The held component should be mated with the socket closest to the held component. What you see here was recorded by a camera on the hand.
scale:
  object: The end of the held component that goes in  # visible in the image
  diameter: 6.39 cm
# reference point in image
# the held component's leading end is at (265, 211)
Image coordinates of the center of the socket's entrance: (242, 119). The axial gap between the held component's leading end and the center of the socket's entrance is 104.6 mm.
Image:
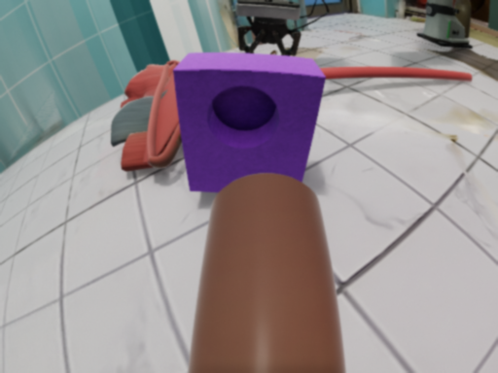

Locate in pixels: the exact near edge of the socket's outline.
(242, 85)
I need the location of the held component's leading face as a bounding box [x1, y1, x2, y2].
[213, 171, 317, 240]
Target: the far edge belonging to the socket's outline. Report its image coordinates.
(242, 148)
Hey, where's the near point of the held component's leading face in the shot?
(269, 171)
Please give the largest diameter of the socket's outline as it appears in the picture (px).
72 px
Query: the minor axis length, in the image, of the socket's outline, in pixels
62 px
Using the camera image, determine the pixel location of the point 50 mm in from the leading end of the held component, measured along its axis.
(266, 290)
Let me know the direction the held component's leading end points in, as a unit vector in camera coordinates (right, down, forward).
[0.03, -0.69, 0.72]
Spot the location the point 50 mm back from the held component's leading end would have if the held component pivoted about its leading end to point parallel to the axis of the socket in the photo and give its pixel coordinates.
(267, 291)
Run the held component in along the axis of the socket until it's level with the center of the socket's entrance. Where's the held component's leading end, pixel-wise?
(262, 121)
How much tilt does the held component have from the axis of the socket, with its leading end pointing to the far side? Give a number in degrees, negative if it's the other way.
1
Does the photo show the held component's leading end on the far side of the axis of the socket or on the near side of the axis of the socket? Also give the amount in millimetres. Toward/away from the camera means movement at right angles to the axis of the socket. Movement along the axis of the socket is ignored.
far side, 2.3 mm
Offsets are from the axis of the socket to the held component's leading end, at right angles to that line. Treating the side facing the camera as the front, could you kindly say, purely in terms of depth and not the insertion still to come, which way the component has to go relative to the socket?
Toward the front
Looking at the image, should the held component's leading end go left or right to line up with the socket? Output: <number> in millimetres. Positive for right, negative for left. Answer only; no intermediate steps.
-17.8
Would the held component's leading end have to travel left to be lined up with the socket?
yes
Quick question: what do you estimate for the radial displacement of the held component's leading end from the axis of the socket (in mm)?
18.0 mm
